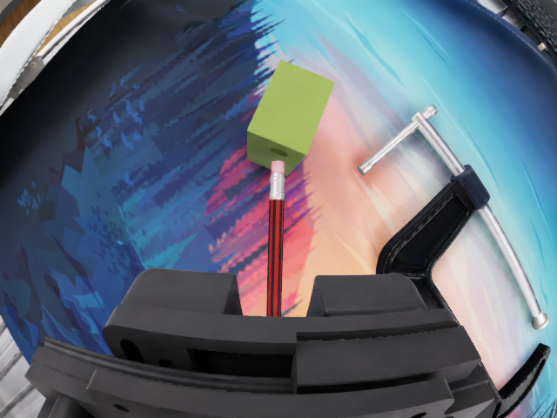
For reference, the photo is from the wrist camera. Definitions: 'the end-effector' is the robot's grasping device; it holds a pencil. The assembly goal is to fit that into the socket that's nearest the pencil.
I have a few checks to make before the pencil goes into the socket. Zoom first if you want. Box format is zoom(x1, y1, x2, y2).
zoom(220, 120, 320, 220)
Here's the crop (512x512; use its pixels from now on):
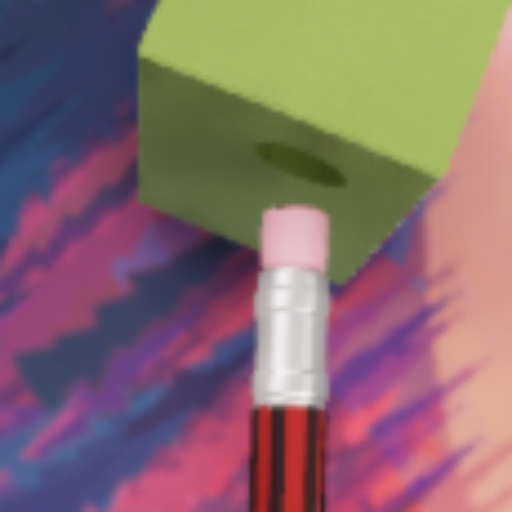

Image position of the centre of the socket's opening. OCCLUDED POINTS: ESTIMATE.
(299, 164)

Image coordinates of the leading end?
(295, 212)

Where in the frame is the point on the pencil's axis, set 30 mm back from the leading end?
(287, 483)

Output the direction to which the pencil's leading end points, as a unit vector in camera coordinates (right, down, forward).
[0.03, -1.00, 0.07]

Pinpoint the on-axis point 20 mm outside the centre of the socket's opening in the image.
(235, 322)

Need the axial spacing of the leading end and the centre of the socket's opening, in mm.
6.9 mm

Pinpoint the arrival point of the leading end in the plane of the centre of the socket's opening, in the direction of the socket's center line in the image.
(317, 156)

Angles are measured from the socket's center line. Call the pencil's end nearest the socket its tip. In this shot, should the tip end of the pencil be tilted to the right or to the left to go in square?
It should be tilted to the right.

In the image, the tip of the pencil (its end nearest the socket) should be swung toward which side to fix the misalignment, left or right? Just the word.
right

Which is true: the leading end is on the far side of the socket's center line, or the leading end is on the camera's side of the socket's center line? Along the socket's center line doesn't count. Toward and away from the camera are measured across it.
Camera's side

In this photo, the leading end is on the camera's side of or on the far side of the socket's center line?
Camera's side
